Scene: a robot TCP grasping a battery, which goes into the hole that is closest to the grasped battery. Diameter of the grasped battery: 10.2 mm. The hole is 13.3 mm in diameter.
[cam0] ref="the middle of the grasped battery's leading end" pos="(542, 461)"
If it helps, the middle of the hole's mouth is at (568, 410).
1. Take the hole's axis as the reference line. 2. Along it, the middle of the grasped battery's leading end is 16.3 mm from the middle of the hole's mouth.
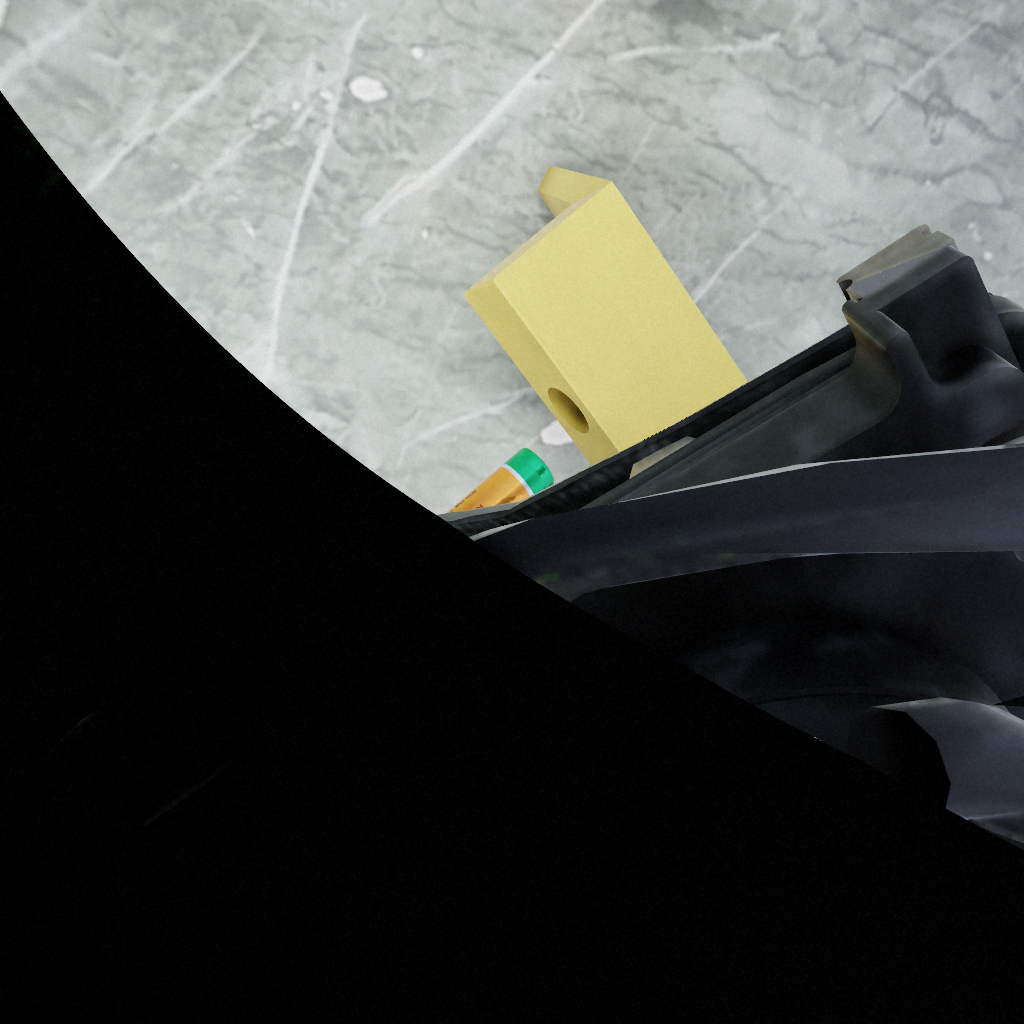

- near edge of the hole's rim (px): (575, 403)
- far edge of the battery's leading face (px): (538, 465)
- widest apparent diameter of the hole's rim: 59 px
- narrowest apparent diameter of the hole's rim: 19 px
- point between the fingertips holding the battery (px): (462, 538)
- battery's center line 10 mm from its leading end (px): (507, 492)
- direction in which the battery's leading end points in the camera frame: [0.74, -0.64, 0.20]
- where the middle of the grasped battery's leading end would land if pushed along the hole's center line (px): (598, 412)
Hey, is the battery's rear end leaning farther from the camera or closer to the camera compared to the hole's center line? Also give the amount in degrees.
farther, 1°
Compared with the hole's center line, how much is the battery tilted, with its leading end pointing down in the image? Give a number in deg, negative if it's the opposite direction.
1
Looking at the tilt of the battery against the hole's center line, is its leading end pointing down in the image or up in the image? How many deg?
down, 1°
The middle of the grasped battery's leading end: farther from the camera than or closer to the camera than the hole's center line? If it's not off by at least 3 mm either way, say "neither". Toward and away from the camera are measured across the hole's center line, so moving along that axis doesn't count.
closer
